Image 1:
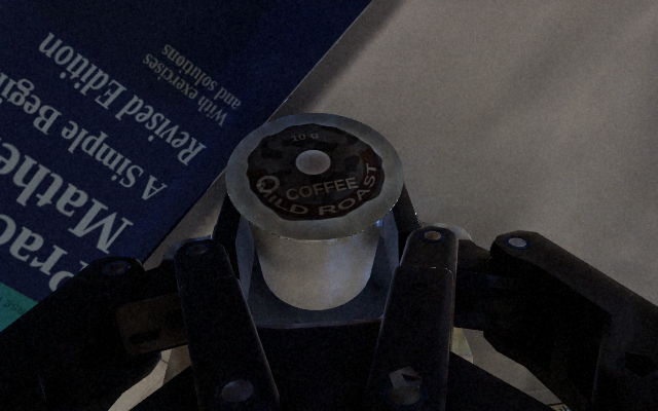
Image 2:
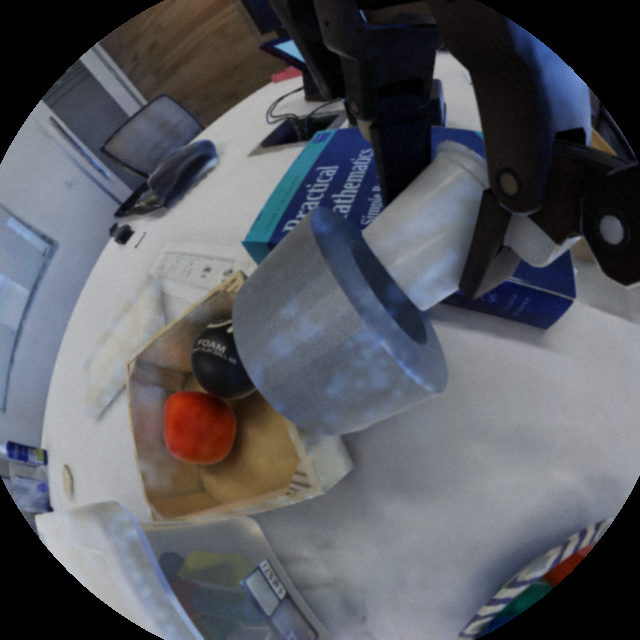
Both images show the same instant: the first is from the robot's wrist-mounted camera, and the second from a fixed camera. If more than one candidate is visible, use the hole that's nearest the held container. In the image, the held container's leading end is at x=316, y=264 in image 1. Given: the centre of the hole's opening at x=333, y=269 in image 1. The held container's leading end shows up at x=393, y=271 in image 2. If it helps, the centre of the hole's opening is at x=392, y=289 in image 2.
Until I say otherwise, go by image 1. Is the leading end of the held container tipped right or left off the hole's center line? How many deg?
4 degrees right
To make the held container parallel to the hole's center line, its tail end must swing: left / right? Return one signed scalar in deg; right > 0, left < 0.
4
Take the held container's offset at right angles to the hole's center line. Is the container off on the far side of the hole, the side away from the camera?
No
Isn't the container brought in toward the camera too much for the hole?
Yes
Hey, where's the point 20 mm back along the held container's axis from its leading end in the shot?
x=315, y=226
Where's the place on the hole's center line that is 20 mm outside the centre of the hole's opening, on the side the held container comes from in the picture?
x=337, y=235
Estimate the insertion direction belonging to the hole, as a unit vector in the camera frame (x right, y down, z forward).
[-0.06, 0.63, 0.77]
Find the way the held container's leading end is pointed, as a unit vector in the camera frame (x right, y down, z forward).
[0.00, 0.66, 0.75]
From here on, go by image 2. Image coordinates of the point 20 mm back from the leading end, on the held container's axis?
x=434, y=238
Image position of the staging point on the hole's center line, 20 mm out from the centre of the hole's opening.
x=436, y=257
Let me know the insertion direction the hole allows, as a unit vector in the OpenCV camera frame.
[-0.69, 0.52, 0.50]
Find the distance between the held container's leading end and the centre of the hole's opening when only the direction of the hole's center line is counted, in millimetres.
3.9
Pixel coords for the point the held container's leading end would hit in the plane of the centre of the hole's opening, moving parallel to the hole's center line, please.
x=385, y=277
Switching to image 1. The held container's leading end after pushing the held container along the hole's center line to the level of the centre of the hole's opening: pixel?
x=316, y=270
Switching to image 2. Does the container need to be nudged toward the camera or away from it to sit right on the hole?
Toward it
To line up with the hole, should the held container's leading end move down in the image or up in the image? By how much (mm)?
5.4 mm down
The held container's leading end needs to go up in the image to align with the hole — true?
No
